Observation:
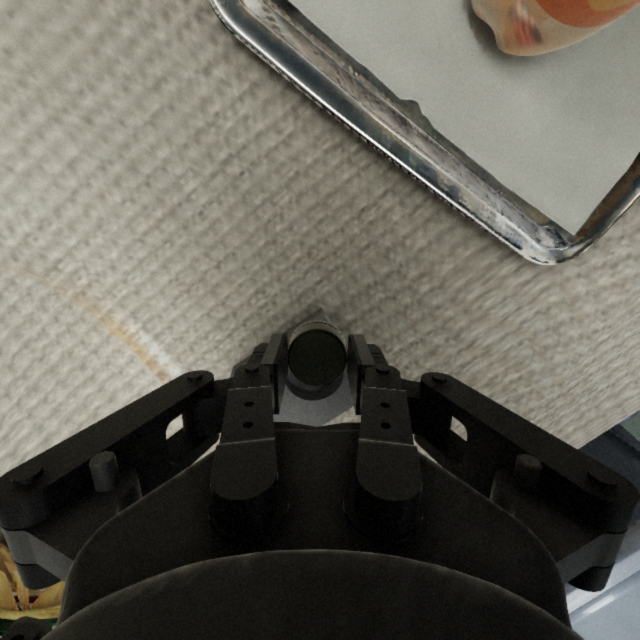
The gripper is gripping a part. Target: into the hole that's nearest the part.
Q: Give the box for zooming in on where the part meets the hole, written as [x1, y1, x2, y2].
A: [210, 230, 400, 420]
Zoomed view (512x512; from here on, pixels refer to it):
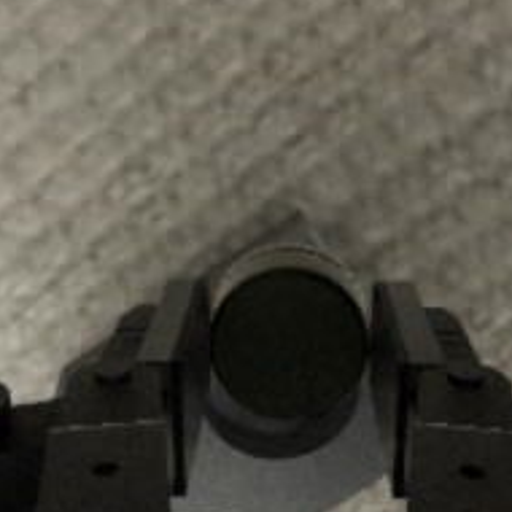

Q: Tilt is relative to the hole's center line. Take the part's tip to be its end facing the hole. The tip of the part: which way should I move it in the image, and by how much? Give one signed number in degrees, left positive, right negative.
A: 5.2°

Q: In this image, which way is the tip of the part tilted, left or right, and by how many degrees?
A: Right, 5.2 degrees

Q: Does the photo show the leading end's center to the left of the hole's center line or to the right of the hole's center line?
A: right

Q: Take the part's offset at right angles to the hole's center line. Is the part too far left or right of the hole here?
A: right

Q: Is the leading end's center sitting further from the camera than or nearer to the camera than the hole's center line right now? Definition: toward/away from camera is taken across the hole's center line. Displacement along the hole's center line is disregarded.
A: nearer

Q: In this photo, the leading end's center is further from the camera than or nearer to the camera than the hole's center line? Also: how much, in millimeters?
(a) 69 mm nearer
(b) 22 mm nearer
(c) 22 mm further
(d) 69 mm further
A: b

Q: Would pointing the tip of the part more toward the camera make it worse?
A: No

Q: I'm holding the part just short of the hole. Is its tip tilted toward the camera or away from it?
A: Away from the camera.
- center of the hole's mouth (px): [281, 390]
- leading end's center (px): [289, 317]
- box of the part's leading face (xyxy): [212, 242, 366, 389]
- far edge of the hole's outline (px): [295, 457]
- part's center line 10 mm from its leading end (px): [288, 333]
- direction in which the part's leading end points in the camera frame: [0.00, -0.23, 0.97]
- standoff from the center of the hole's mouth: 9 mm
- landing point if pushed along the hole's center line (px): [285, 299]
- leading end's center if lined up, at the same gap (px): [285, 412]
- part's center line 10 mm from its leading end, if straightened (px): [294, 339]
